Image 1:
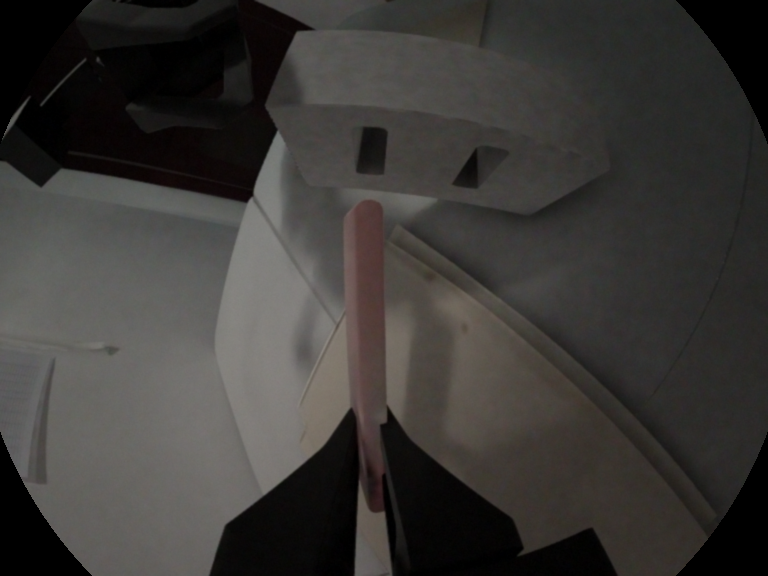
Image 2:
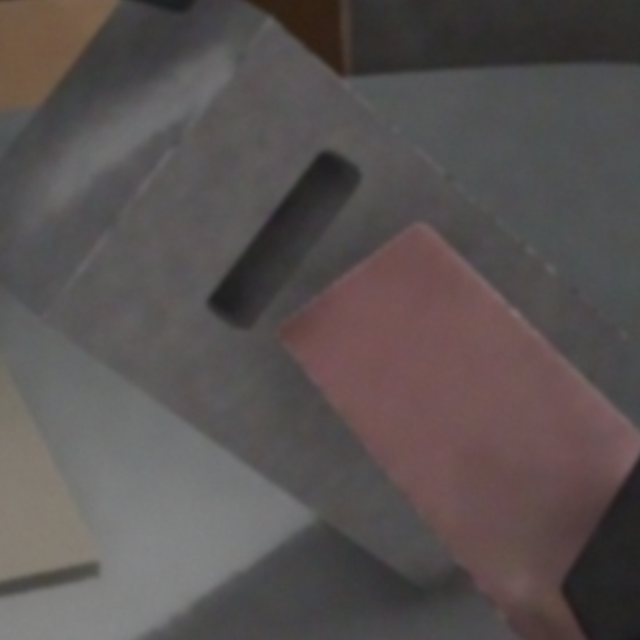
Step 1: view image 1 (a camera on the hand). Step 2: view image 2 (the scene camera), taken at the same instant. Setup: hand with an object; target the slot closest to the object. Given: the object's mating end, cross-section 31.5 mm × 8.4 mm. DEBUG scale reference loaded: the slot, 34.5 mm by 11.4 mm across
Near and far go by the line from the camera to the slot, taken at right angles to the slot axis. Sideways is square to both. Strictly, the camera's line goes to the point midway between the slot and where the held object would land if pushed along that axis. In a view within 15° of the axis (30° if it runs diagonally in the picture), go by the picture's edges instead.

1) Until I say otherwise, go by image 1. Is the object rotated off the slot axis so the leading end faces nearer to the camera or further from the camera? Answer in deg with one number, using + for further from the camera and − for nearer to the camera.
-9
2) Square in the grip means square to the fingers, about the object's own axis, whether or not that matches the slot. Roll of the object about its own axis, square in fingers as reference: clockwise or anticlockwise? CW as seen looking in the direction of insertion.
Clockwise
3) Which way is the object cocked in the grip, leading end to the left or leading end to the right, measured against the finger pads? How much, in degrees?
0°
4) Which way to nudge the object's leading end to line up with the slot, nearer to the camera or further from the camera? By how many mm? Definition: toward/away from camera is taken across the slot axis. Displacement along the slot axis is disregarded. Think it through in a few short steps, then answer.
Image 1: leading end at (360, 205), slot at (369, 154)
Image 2: leading end at (348, 279), slot at (285, 239)
Let g be the gap along the axis, d the offset away from image 1's camera, and s the offset to the right in image 1
s ≈ -0.8 mm
In image 1 it looks 17.1 mm out along the axis: 0.87 g + 0.5 d = 17.1
In image 2 it looks -0.6 mm across the axis (down is positive): 0.99 d + 0.14 s = -0.6
Solving: g = 19.9 mm, d = -0.5 mm
Answer: 0.5 mm further
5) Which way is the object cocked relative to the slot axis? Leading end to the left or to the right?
Left
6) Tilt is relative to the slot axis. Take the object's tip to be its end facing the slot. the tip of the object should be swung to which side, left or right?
right
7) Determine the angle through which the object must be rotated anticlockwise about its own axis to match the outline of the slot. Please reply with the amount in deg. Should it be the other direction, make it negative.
13
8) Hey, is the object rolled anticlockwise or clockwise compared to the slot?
Clockwise
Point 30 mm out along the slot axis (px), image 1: (358, 234)
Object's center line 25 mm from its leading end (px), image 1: (361, 280)
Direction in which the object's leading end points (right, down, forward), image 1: [-0.01, -0.99, -0.11]
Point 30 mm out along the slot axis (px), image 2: (383, 307)
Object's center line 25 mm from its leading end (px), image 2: (429, 367)
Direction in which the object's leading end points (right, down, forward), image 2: [-0.51, -0.57, 0.65]
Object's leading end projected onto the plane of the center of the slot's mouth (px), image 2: (284, 235)
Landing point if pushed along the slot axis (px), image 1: (367, 153)
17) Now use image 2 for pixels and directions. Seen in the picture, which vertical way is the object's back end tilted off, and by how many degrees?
Down, 10°
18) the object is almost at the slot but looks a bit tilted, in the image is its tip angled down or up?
its tip is angled up.
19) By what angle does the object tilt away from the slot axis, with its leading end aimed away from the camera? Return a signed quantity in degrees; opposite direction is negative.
-6
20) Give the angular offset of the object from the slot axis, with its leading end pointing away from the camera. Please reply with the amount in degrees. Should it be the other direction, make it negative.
-6
